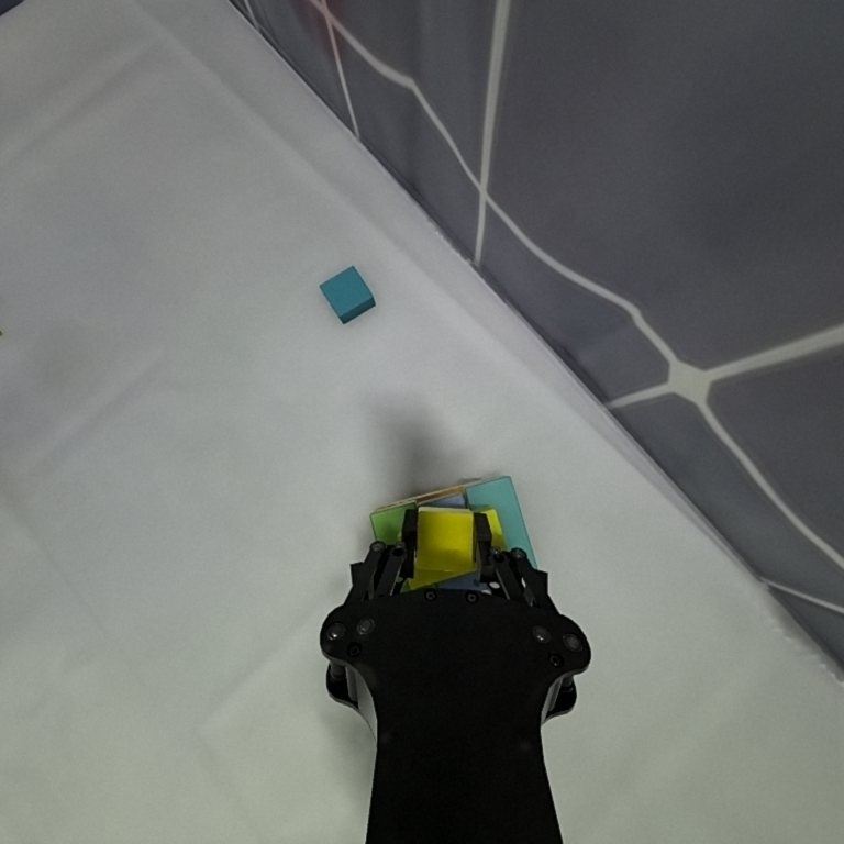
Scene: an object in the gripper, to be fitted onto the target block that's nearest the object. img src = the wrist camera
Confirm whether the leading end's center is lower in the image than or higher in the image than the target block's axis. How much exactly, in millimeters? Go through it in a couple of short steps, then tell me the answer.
Leading end at (443, 534), target block at (453, 548)
Gap along the axis ≈ 2.7 mm
Pushed straight on, it lands at (443, 533)
Its miss has a component of 14.9 px up in the image
Scale that way ≈ 1.78 px/mm
Offset = 14.9 / 1.78 = 8.4 mm
Answer: Higher, 8.4 mm

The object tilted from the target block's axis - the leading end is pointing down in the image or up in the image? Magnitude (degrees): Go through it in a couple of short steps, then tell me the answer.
Leading end at (443, 534)
10 mm back along its center line: (444, 539)
If it were straight, that would be at (444, 538)
The difference has a component of 0.8 px down in the image
At about 1.9 px/mm, that's 0.8 / 1.9 = 0.4 mm
Its rear end leans asin(0.4 / 10) = 2° that way, so its leading end points up in the image
Answer: Up, 2°

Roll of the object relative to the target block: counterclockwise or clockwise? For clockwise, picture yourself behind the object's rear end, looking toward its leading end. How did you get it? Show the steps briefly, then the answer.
Across its leading end, its midline runs from (417, 533) to (469, 536)
Matched to the target block, that would run from (418, 541) to (468, 527)
So it's rolled about 19° clockwise
Answer: Clockwise

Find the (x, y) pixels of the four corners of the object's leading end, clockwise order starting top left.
(419, 506), (470, 509), (468, 563), (416, 560)

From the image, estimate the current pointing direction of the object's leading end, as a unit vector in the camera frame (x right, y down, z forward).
[0.02, 0.09, 1.00]

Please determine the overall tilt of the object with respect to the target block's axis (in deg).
2°
